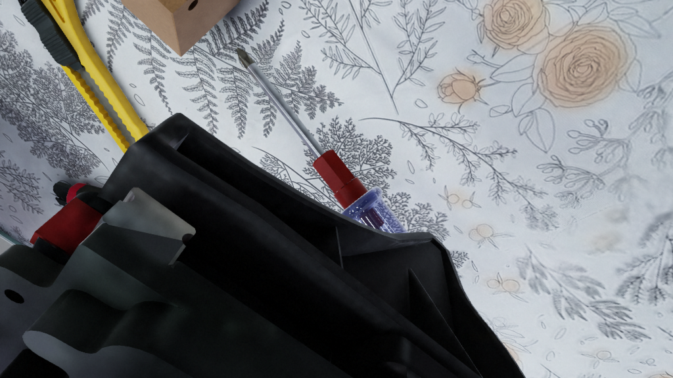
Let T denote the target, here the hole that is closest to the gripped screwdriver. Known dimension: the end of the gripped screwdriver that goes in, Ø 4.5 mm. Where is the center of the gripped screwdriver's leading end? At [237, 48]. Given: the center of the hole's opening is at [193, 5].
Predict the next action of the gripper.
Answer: Tilt the gripped screwdriver's tail end 8° toward the top of the picture and 17° to the far side, pivoting on its leading end. Then slide it straight in.
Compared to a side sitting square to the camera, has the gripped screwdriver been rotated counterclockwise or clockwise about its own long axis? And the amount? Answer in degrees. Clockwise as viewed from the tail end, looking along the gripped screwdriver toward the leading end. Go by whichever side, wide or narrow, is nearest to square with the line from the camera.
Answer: Hard to tell from this view: somewhere between 51° clockwise and 7° clockwise. A closer look or another angle would help.
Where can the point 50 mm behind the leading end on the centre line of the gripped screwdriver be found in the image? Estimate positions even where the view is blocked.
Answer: [310, 141]
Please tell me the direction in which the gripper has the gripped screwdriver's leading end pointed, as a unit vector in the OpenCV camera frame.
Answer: [-0.62, -0.79, 0.06]
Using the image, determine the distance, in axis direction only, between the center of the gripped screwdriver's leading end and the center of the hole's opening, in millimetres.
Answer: 23 mm
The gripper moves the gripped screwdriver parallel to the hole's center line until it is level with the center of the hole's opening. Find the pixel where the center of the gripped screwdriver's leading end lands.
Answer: [192, 6]
